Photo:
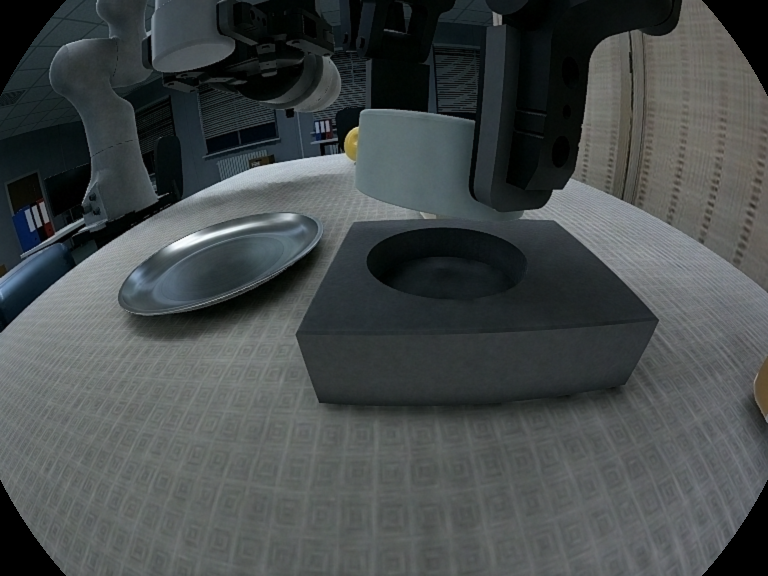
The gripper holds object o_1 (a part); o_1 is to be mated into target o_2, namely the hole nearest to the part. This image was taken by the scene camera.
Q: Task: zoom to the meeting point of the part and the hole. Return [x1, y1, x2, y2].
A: [290, 40, 590, 340]
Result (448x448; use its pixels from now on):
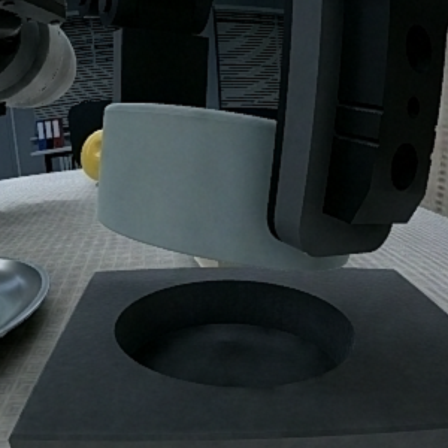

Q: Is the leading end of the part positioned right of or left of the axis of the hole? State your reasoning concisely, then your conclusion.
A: Leading end at (223, 227), hole at (235, 320)
Gap along the axis ≈ 20.9 mm
Pushed straight in, it lands at (223, 320)
Its miss has a component of 11.6 px left
Scale that way ≈ 4.5 px/mm
Offset = 11.6 / 4.5 = 2.6 mm
Answer: left

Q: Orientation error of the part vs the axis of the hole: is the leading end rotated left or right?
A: left

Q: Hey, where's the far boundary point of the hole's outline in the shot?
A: (234, 279)

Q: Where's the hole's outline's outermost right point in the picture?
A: (352, 325)

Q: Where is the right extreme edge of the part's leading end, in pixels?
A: (344, 253)

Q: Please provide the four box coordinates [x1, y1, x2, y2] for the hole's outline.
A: [114, 279, 355, 387]

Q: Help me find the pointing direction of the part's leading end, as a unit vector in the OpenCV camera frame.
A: [-0.10, 0.85, 0.53]

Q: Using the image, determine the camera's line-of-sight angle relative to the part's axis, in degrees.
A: 78
